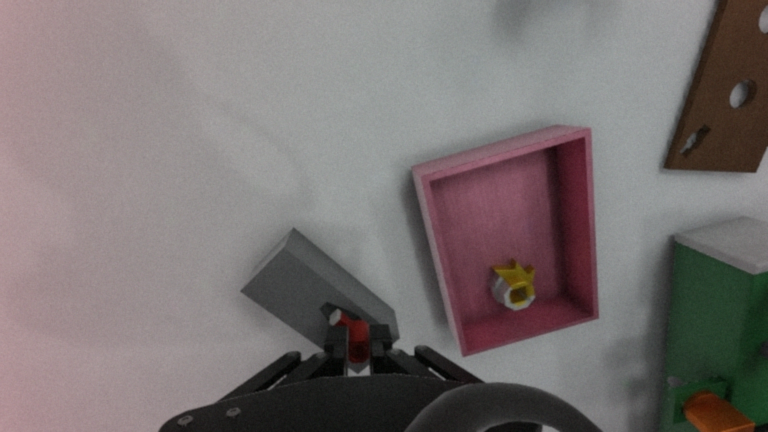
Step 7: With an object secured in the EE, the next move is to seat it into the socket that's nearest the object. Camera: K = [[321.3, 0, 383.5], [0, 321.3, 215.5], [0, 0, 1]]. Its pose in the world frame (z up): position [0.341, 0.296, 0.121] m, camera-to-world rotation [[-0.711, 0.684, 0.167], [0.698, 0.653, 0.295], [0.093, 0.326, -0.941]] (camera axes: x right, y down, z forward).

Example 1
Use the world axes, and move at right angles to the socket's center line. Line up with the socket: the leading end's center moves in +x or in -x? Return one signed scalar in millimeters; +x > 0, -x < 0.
3.0

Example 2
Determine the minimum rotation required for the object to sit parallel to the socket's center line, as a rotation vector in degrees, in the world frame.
[-2, 1, 0]

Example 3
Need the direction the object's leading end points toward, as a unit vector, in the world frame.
[0.02, 0.03, -1.00]

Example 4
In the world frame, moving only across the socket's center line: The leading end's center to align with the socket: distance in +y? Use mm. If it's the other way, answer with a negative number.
-3.9

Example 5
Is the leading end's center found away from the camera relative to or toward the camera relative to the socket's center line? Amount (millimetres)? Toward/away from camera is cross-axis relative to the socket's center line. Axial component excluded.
away, 0.4 mm

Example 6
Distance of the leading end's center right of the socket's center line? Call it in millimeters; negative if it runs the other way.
4.9

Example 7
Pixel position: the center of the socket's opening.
(340, 318)

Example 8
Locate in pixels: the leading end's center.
(350, 325)

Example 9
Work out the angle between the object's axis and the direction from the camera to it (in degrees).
36 degrees

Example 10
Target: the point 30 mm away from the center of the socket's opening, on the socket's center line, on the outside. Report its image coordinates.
(338, 366)

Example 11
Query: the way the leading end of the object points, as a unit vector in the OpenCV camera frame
[-0.08, -0.29, 0.95]

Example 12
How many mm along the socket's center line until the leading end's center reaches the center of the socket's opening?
4.4 mm

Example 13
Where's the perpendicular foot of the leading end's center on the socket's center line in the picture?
(340, 324)

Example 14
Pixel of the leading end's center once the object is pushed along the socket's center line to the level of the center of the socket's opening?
(350, 319)

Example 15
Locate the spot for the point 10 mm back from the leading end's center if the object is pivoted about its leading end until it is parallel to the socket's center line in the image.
(350, 340)
